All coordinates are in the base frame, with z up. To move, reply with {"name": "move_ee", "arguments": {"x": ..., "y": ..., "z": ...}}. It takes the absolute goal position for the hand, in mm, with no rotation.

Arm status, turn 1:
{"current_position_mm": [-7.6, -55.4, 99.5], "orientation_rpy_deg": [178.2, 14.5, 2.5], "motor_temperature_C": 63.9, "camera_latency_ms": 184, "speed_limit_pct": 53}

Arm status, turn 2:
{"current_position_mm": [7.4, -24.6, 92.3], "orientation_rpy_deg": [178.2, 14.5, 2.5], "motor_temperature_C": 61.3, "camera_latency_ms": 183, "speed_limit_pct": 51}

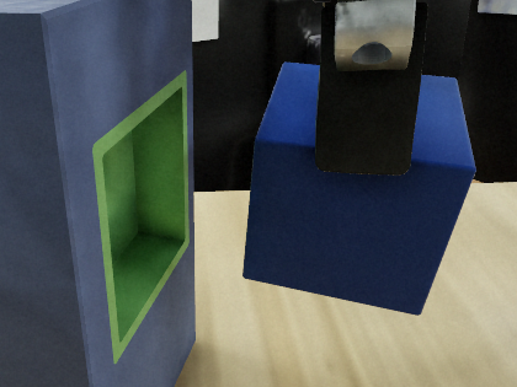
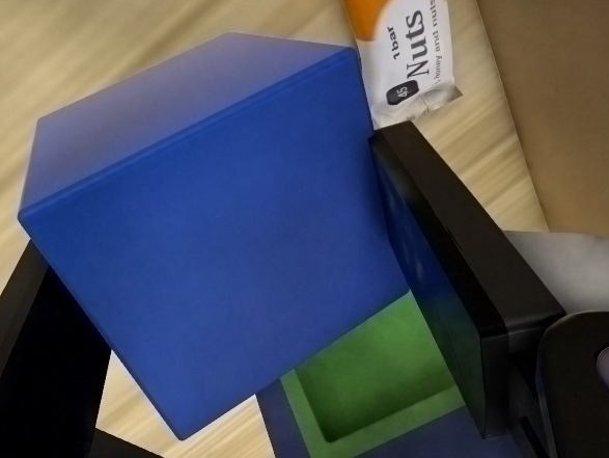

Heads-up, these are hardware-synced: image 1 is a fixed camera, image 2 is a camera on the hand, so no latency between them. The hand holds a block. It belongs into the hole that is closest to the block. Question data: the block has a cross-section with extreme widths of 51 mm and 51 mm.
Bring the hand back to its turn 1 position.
{"name": "move_ee", "arguments": {"x": -7.6, "y": -55.4, "z": 99.5}}
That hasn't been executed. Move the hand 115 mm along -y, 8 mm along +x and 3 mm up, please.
{"name": "move_ee", "arguments": {"x": 15.4, "y": -139.6, "z": 95.3}}
